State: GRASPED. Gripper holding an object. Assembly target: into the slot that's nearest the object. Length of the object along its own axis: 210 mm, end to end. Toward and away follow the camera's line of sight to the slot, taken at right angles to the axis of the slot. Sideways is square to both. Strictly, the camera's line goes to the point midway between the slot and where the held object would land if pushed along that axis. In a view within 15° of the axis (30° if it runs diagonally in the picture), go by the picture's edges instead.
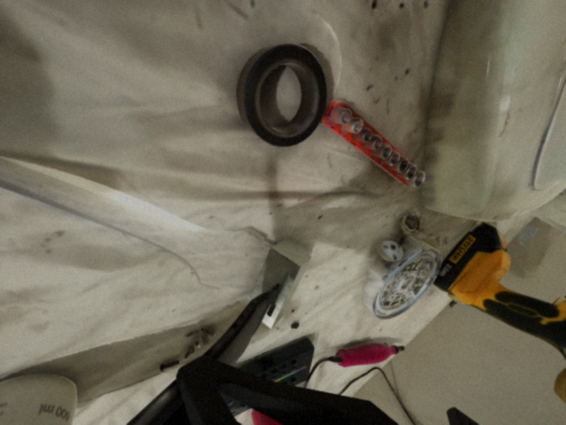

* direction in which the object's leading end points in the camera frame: [0.33, -0.02, 0.94]
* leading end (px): x=268, y=306
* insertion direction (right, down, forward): [0.46, -0.15, 0.88]
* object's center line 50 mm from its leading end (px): x=234, y=338
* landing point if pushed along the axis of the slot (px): x=275, y=299
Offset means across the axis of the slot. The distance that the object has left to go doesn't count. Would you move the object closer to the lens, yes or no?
Yes
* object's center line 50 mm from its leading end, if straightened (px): x=224, y=347
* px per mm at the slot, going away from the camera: 1.0
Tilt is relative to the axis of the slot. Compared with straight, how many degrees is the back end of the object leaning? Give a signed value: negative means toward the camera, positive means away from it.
-11.2°
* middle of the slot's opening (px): x=277, y=294
